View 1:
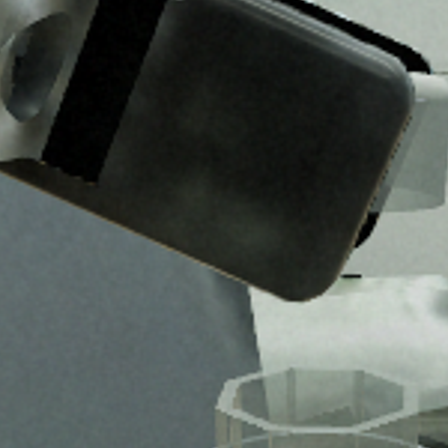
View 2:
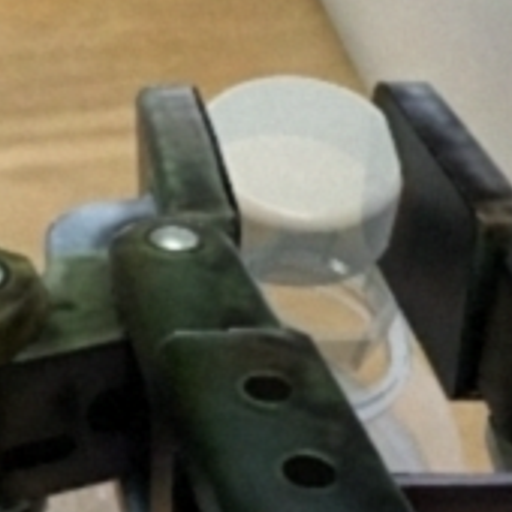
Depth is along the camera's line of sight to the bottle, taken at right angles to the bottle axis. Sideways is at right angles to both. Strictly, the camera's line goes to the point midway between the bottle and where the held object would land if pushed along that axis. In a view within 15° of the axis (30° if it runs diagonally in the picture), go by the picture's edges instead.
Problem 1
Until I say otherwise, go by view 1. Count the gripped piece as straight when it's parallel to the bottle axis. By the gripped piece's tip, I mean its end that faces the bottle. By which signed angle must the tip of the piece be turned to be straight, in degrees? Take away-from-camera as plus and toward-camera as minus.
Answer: +4.6°

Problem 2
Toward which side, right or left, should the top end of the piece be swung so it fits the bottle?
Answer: left

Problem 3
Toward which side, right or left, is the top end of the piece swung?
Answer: right

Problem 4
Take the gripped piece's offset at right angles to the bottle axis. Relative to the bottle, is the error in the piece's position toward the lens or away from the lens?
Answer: Away from the lens

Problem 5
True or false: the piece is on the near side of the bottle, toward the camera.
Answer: False
